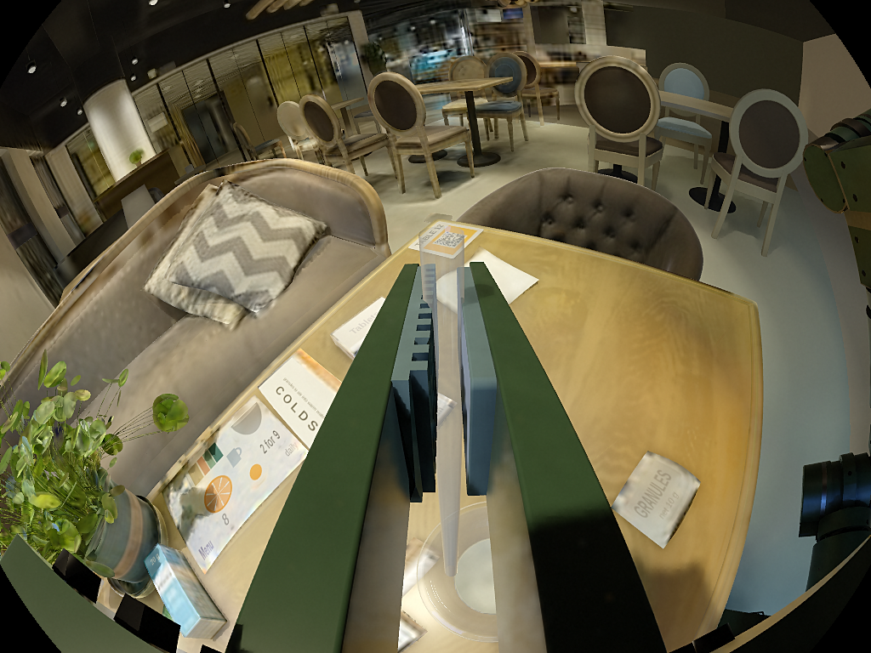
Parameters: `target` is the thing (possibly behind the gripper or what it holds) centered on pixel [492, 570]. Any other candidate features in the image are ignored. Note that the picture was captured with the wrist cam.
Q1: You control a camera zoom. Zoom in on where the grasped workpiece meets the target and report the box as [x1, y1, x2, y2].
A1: [270, 293, 630, 653]
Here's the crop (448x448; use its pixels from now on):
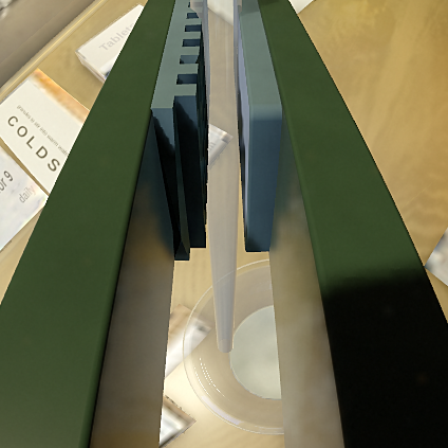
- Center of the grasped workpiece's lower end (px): (225, 346)
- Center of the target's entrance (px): (277, 344)
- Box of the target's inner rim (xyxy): [208, 281, 347, 409]
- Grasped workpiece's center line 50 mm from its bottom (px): (224, 315)
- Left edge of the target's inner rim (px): (207, 348)
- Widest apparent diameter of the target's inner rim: 141 px
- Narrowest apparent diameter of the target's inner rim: 127 px
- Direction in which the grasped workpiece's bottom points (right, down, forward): [0.04, 0.82, 0.57]
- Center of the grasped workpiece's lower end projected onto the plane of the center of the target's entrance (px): (225, 346)
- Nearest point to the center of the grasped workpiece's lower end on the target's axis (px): (277, 344)
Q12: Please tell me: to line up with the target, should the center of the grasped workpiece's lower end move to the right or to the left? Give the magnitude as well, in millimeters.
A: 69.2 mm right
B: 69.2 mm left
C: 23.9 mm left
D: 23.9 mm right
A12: D
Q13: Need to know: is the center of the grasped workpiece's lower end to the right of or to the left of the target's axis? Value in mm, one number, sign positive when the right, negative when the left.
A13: -23.9
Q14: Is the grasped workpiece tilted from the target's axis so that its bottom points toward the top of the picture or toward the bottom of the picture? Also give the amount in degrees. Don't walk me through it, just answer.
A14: Down, 10°
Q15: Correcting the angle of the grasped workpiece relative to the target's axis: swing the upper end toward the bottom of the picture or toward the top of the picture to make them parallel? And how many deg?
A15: Down, 10°
